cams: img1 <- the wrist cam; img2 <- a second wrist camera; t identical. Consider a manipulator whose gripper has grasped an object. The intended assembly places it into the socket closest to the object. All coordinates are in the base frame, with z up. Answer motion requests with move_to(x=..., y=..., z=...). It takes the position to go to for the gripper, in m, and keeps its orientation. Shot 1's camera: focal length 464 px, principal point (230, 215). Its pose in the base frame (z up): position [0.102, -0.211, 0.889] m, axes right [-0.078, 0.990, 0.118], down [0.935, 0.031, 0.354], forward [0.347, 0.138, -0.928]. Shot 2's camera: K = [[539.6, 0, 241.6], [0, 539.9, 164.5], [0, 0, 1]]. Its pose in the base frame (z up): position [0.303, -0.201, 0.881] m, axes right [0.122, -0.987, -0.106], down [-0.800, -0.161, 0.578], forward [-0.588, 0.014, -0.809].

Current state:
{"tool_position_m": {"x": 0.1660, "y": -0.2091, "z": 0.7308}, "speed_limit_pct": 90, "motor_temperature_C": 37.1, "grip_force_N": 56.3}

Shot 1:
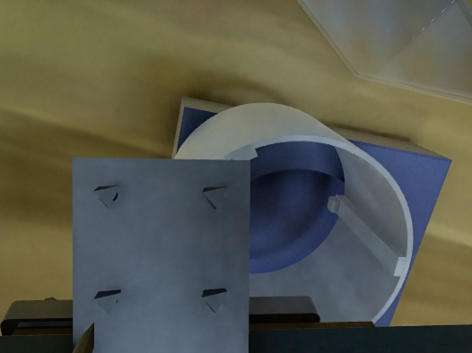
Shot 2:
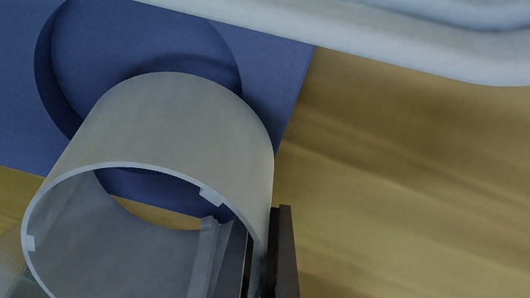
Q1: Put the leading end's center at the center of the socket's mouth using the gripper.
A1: move_to(x=0.1954, y=-0.1906, z=0.7281)
